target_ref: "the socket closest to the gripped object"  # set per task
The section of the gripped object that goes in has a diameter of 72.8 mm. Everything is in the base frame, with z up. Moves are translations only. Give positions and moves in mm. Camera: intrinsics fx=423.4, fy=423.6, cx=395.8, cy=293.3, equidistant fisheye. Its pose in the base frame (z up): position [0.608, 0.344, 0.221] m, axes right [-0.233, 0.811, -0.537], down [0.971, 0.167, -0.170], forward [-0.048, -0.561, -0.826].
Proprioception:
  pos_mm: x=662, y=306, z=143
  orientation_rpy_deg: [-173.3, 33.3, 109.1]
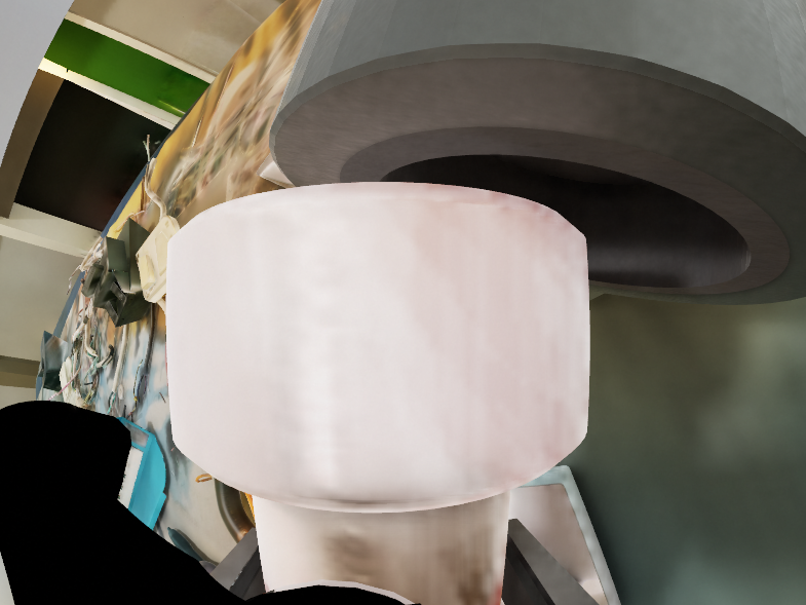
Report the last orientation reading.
[-173.3, 33.3, 109.1]

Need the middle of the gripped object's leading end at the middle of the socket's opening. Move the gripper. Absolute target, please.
x=653, y=334, z=123
